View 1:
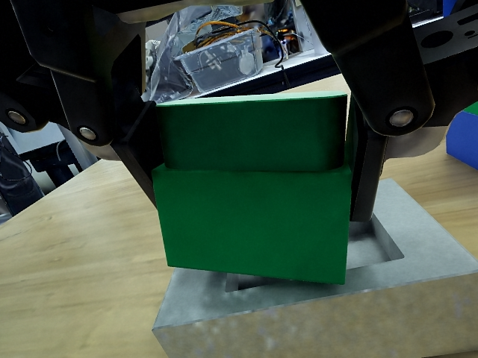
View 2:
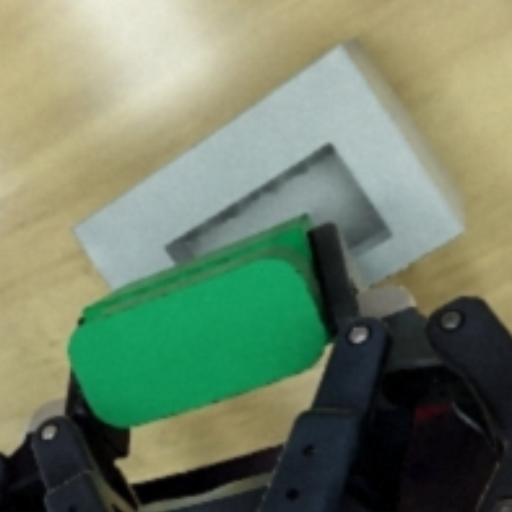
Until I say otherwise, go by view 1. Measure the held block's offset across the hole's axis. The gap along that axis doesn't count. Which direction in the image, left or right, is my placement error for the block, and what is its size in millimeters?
Left, 18.2 mm
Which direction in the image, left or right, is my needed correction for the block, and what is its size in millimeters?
Right, 18.2 mm
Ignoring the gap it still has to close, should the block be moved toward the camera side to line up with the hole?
No
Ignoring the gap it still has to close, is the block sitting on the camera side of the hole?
Yes
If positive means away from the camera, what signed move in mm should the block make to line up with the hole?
+4.7 mm
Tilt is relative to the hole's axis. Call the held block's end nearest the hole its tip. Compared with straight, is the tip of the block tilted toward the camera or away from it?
The tip is tilted 4° toward the camera.
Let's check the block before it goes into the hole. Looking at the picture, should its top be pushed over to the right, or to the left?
Left
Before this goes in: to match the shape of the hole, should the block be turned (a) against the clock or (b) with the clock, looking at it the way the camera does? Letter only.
a
